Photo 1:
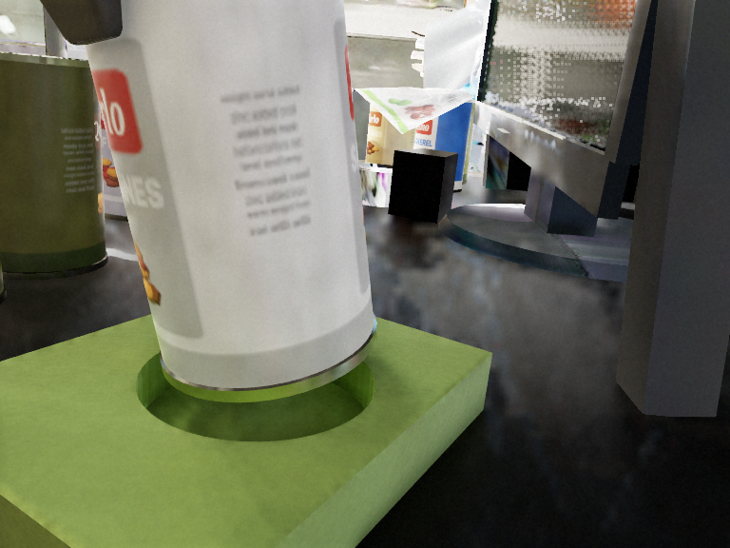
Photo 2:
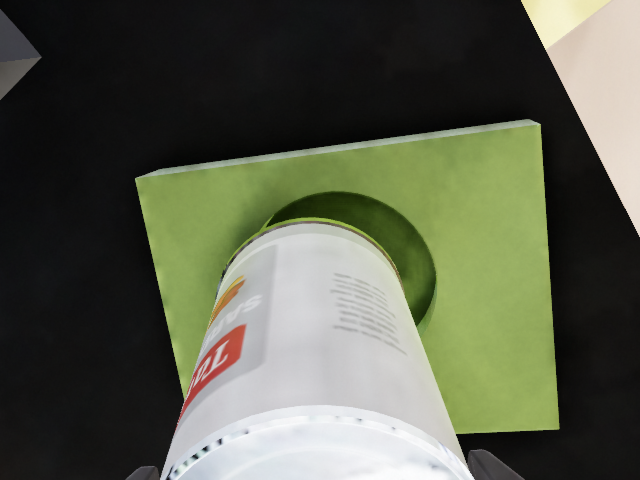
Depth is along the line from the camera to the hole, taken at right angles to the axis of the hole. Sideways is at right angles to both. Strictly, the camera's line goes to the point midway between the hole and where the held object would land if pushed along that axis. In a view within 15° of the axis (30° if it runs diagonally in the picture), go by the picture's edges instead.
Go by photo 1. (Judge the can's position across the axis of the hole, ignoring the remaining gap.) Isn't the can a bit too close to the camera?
No

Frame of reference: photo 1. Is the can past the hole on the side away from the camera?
Yes

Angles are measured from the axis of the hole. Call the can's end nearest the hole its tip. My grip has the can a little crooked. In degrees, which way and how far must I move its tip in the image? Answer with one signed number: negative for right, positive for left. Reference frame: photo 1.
10.8°

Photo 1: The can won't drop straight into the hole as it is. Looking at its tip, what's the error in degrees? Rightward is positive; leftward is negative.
+10.8°

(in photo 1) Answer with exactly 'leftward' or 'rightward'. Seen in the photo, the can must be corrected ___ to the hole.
leftward

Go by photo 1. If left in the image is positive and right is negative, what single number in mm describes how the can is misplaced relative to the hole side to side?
-2.5 mm

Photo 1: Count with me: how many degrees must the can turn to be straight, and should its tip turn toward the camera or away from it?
3.5 degrees, toward the camera.

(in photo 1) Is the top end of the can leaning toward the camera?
Yes

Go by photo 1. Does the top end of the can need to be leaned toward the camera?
No
